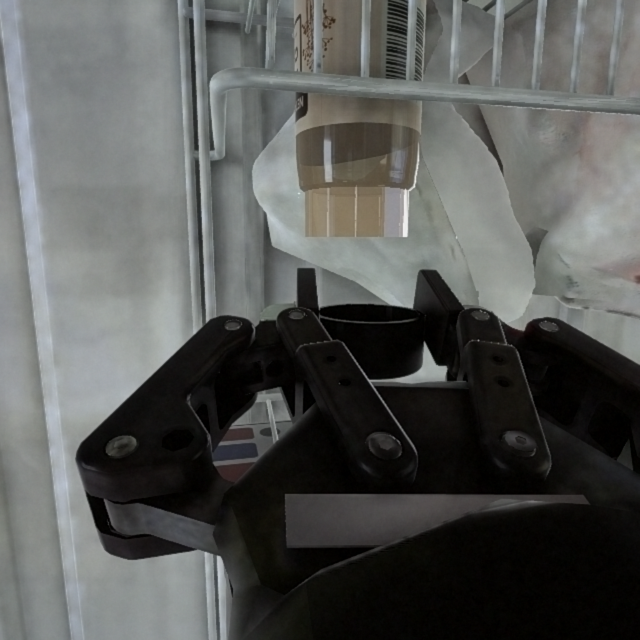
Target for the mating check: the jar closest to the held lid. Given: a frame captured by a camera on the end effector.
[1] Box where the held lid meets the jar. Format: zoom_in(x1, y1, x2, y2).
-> zoom_in(250, 160, 520, 430)
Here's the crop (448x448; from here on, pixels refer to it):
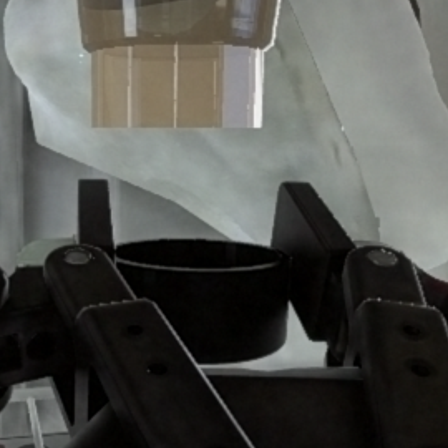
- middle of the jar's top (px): (175, 128)
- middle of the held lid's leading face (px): (194, 252)
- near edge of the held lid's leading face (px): (195, 270)
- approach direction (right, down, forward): [0.01, -0.98, -0.20]
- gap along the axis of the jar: 28.2 mm
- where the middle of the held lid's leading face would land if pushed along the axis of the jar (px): (198, 128)
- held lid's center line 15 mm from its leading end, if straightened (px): (192, 314)
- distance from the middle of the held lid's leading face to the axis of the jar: 5.5 mm
